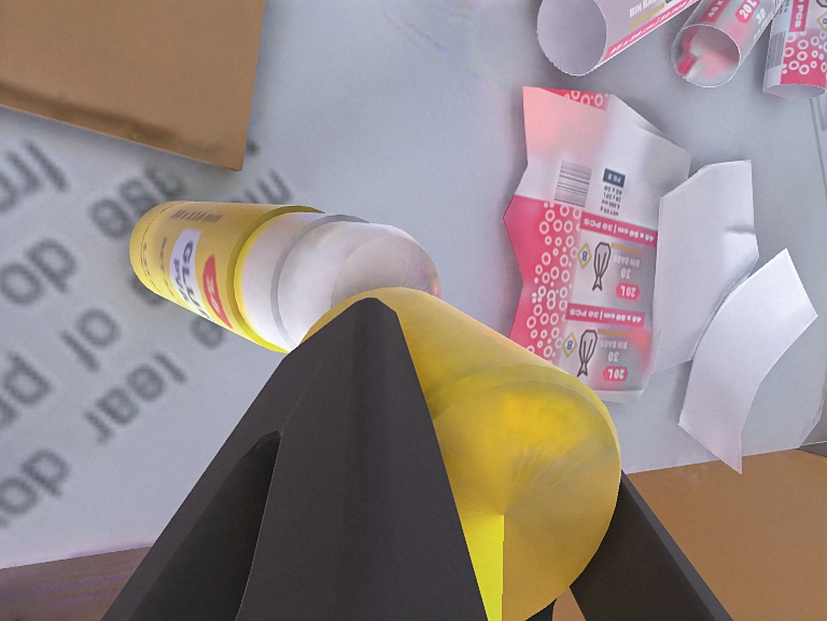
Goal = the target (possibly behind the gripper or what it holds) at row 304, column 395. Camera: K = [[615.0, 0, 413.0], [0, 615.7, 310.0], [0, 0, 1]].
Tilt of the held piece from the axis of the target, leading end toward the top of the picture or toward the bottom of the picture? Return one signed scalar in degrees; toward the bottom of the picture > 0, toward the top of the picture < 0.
-10
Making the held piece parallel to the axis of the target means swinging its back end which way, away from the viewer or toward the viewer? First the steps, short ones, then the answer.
Leading end at x=387, y=387
20 mm back along its center line: x=456, y=463
If it were straight, that would be at x=499, y=436
The difference has a component of 27.1 px toward the viewer
At about 7.06 px/mm, that's 27.1 / 7.06 = 3.8 mm
Its back end leans asin(3.8 / 20) = 11° that way, so its leading end points away from the viewer
Final answer: away
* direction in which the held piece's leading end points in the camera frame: [-0.37, -0.25, 0.89]
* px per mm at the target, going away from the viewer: 6.2
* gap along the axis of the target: 3.8 mm
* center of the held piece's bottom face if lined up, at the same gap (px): x=412, y=309
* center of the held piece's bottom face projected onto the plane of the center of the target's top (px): x=370, y=380
